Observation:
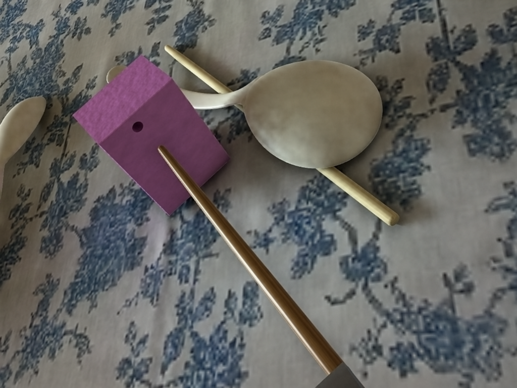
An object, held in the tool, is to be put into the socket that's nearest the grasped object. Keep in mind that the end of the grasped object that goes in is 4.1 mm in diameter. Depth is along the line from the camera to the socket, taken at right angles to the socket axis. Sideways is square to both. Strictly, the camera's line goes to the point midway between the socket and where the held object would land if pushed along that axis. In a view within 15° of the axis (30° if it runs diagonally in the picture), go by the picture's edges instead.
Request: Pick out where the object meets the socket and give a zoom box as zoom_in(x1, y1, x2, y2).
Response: zoom_in(80, 90, 190, 200)
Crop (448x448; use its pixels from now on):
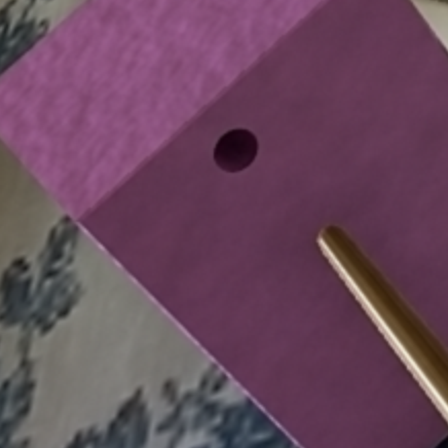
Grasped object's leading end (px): (328, 233)
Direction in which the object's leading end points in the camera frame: [-0.54, -0.61, 0.58]
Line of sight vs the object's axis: 45°
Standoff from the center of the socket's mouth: 24.8 mm
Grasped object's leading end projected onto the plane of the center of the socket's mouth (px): (222, 131)
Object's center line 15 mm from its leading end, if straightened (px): (400, 303)

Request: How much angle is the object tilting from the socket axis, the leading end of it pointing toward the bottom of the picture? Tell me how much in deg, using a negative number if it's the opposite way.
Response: -5

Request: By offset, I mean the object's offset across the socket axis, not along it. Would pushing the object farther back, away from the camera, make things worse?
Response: No

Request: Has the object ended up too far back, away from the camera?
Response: No

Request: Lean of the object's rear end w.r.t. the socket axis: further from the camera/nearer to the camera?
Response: Further

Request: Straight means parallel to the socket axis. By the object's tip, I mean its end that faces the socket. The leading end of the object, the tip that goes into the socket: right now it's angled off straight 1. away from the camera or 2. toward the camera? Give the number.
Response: 2
